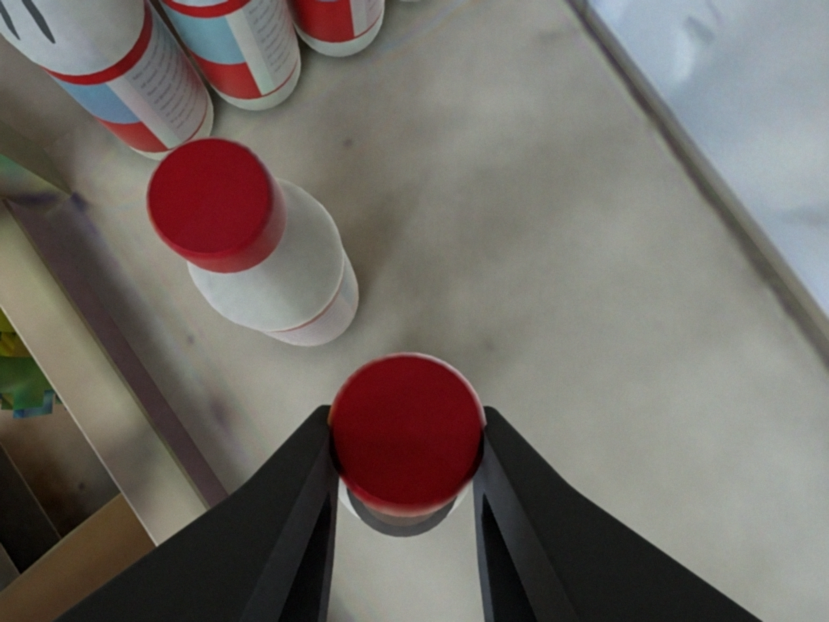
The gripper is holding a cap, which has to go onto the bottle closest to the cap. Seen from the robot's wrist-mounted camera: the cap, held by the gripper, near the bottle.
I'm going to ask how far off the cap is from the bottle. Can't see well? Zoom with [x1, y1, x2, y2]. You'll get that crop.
[270, 260, 630, 620]
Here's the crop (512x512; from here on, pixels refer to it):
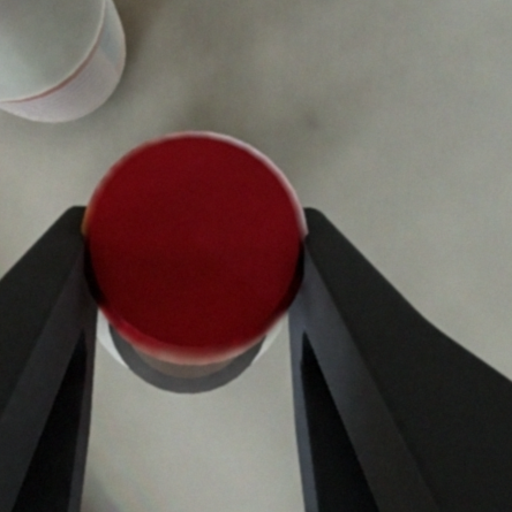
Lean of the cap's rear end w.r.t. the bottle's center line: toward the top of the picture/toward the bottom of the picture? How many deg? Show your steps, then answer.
Leading end at (193, 256)
10 mm back along its center line: (194, 244)
If it were straight, that would be at (194, 263)
The difference has a component of 18.7 px toward the top of the picture
At about 9.19 px/mm, that's 18.7 / 9.19 = 2.0 mm
Its rear end leans asin(2.0 / 10) = 12° that way, so its leading end points toward the bottom of the picture
Answer: 12° up
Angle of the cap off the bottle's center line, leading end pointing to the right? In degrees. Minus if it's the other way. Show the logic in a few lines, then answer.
Leading end at (193, 256)
10 mm back along its center line: (194, 244)
If it were straight, that would be at (194, 263)
The difference has a component of 0.4 px to the left
At about 9.07 px/mm, that's 0.4 / 9.07 = 0.0 mm
Its rear end leans asin(0.0 / 10) = 0° that way
Answer: 0
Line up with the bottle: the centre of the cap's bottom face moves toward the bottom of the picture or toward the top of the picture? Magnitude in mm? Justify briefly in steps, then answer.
Leading end at (193, 256), bottle at (188, 309)
Gap along the axis ≈ 9.5 mm
Pushed straight on, it lands at (192, 250)
Its miss has a component of 59.4 px toward the top of the picture
Scale that way ≈ 7.82 px/mm
Offset = 59.4 / 7.82 = 7.6 mm
Answer: 7.6 mm down
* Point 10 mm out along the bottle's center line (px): (189, 321)
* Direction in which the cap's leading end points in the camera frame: [-0.02, 0.31, 0.95]
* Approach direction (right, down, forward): [-0.02, 0.11, 0.99]
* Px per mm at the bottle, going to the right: 7.7
